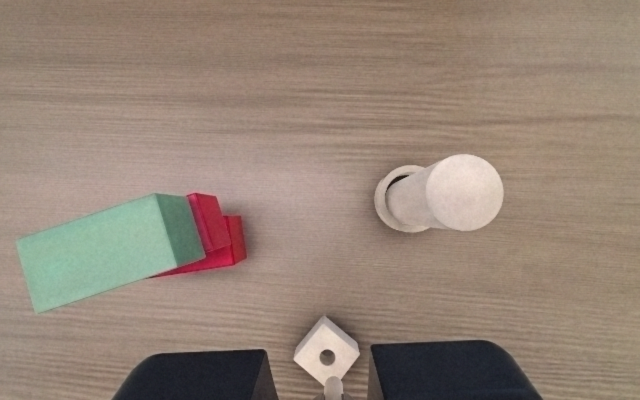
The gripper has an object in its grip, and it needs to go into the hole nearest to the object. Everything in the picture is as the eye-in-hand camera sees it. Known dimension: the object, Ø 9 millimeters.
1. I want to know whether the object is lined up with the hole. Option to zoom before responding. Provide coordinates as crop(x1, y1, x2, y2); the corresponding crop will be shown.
crop(280, 300, 380, 400)
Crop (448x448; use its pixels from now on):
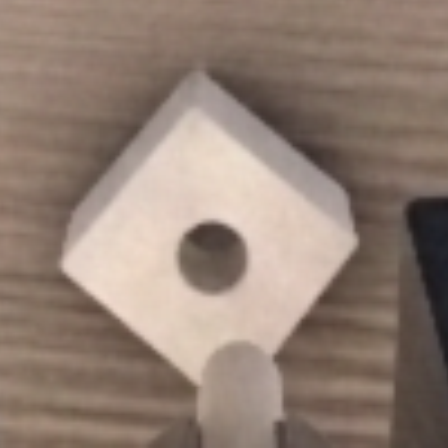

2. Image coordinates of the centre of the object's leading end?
x=240, y=383

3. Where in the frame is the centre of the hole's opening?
x=212, y=259

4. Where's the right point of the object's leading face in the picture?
x=280, y=384

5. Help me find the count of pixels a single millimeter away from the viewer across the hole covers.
7.6

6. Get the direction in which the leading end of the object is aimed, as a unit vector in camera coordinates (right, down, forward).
[0.04, 0.20, 0.98]

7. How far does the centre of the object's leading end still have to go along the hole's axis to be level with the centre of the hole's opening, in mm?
33 mm

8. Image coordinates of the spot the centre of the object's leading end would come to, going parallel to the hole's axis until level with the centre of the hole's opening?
x=237, y=253

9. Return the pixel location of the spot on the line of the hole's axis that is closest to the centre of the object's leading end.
x=210, y=391

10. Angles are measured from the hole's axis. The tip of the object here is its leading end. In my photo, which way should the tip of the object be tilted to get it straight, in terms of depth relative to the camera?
Toward the camera

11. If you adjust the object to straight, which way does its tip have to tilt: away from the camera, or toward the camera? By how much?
Toward the camera, 9 degrees

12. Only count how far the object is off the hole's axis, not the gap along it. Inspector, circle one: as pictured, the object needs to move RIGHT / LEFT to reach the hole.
Left
